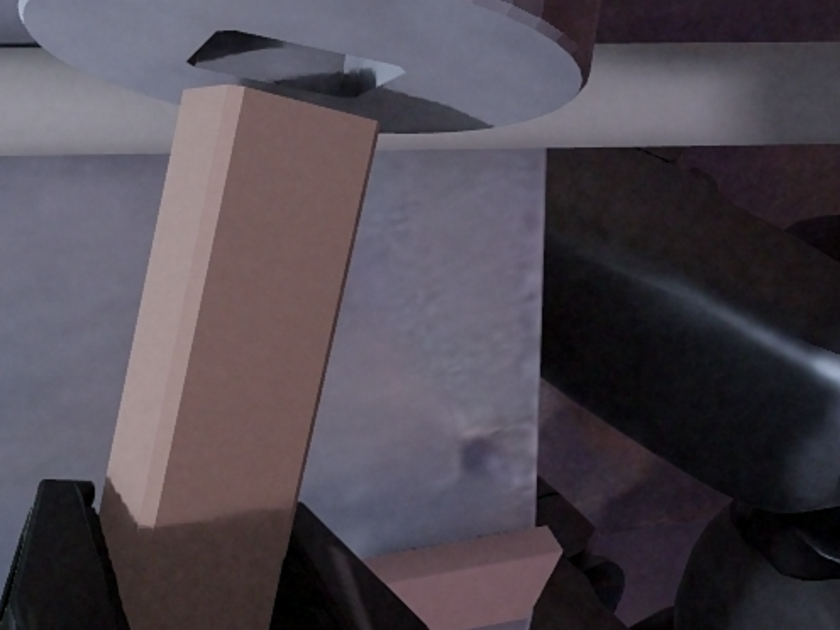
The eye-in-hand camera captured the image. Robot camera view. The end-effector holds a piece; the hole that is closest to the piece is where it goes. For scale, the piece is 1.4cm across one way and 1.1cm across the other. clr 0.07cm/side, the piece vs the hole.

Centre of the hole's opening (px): (291, 66)
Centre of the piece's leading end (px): (280, 106)
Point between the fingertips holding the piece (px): (168, 508)
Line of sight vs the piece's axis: 82.8°
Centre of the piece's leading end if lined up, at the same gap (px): (285, 101)
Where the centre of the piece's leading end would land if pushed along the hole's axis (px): (285, 72)
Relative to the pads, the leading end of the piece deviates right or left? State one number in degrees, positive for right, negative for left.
-0.3
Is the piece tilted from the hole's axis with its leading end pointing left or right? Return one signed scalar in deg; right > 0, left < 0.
2.9
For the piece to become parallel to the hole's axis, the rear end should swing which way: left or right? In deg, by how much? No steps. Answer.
2.9° right
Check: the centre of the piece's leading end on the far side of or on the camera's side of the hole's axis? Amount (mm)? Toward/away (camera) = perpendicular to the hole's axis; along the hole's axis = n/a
1.8 mm to the far side
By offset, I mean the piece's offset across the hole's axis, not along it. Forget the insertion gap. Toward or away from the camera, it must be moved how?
Toward the camera
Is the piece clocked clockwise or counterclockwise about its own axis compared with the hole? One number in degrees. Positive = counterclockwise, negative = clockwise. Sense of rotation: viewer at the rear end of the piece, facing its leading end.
-10.6
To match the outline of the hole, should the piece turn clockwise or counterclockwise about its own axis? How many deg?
10.6° counterclockwise
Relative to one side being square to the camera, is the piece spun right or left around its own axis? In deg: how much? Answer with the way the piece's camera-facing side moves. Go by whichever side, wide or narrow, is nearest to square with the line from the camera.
26.5° right
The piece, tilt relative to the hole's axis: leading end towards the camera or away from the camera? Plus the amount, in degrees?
6.1° towards
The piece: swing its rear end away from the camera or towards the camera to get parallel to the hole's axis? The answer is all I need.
Towards
